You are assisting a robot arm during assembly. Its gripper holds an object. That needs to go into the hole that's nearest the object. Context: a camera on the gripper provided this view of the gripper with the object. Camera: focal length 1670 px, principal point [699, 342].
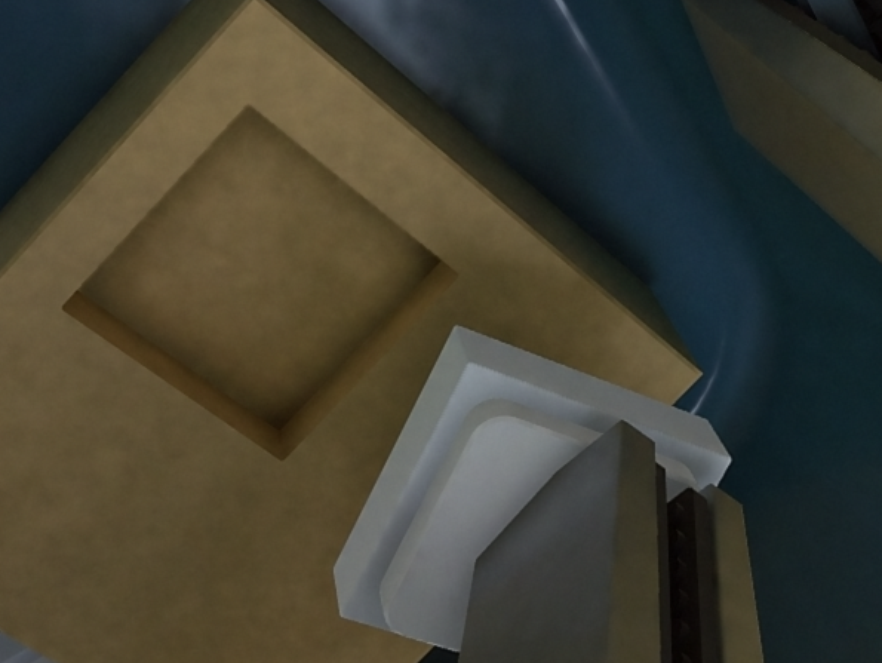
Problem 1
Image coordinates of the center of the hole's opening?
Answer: [265, 291]
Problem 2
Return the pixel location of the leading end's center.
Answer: [522, 493]
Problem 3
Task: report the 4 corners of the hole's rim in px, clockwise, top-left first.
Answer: [247, 103], [460, 275], [282, 462], [59, 308]
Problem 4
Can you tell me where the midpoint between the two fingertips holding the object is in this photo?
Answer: [609, 539]
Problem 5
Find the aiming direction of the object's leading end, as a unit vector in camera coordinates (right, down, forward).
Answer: [-0.27, -0.40, 0.87]
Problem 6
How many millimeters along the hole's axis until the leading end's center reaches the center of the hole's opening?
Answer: 32.4 mm
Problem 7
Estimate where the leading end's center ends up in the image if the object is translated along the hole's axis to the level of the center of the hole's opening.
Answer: [478, 367]
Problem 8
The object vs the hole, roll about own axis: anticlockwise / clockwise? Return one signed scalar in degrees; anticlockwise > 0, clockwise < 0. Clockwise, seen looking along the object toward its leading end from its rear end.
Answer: 17
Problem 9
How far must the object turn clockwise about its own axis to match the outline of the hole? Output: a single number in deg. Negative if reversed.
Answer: 17
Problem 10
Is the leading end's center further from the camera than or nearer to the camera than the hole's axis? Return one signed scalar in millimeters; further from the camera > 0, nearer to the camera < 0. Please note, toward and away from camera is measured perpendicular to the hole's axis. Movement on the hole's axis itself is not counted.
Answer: 16.4
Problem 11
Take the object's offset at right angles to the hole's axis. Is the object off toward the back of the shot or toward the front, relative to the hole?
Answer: Toward the back
